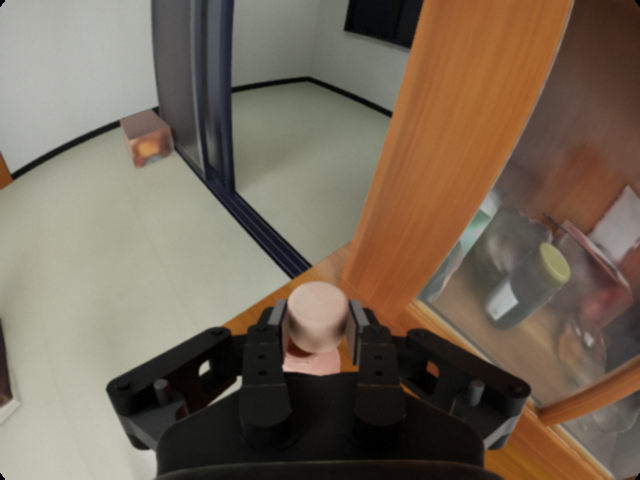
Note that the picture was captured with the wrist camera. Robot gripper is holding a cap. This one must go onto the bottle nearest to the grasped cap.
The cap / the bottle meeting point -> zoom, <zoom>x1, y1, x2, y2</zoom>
<zoom>260, 270, 380, 390</zoom>
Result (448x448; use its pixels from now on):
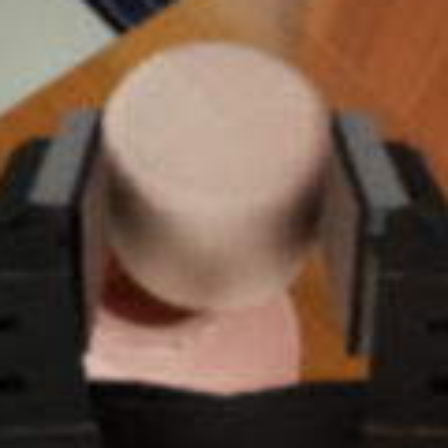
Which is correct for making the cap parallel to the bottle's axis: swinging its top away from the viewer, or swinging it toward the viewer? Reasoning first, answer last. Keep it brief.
Lower end at (214, 222)
20 mm back along its center line: (216, 148)
If it were straight, that would be at (232, 168)
The difference has a component of 16.7 px away from the viewer
At about 5.93 px/mm, that's 16.7 / 5.93 = 2.8 mm
Its top leans asin(2.8 / 20) = 8° that way, so its lower end points toward the viewer
Answer: toward
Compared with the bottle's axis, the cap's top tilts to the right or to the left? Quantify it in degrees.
9° left
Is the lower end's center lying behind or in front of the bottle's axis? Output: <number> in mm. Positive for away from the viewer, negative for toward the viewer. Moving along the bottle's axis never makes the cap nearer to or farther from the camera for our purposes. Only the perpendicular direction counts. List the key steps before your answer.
Lower end at (214, 222), bottle at (154, 254)
Gap along the axis ≈ 10.5 mm
Pushed straight on, it lands at (206, 245)
Its miss has a component of 22.3 px away from the viewer
Scale that way ≈ 5.31 px/mm
Offset = 22.3 / 5.31 = 4.2 mm
Answer: 4.2
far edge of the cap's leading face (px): (236, 143)
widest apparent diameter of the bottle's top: 175 px
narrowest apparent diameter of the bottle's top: 158 px
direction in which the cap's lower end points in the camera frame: [-0.03, 0.79, 0.61]
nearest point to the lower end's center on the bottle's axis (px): (159, 231)
